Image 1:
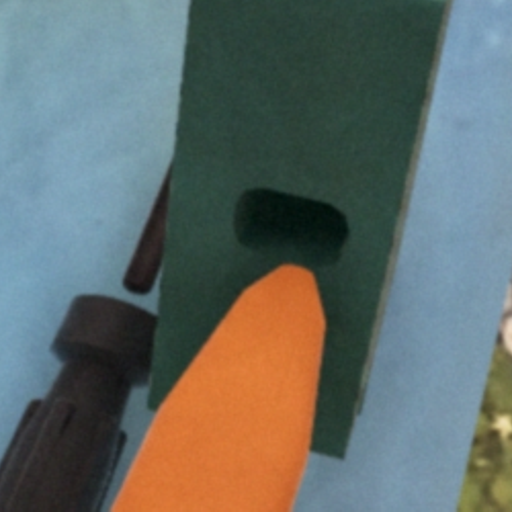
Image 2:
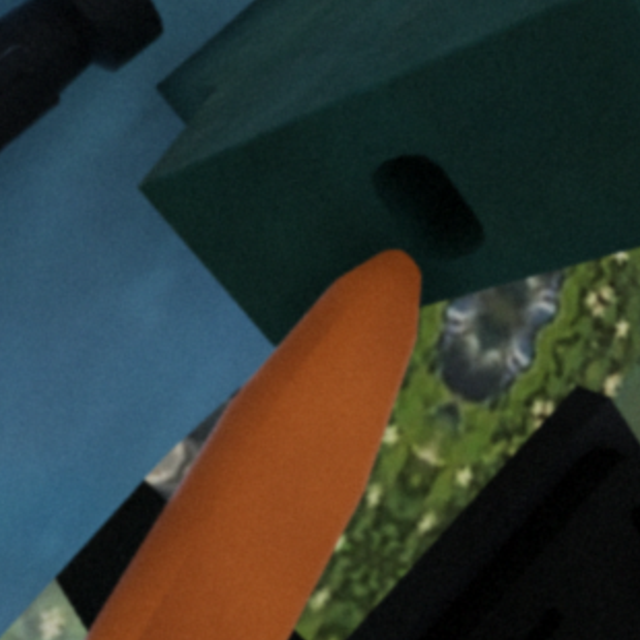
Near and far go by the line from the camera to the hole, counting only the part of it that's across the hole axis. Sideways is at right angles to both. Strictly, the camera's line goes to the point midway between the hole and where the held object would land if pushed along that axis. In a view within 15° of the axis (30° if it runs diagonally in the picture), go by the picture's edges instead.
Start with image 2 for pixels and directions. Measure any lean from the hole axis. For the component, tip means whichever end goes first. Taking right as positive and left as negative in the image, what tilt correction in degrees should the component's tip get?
-3.2°
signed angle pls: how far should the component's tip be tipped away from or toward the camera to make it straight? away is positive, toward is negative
+4.5°
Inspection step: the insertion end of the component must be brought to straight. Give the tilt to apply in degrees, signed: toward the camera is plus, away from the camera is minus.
-4.5°
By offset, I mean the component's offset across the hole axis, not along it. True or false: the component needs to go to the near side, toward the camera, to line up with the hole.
True
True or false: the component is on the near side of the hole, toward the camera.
False
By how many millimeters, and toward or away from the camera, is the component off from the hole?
4.9 mm away from the camera.
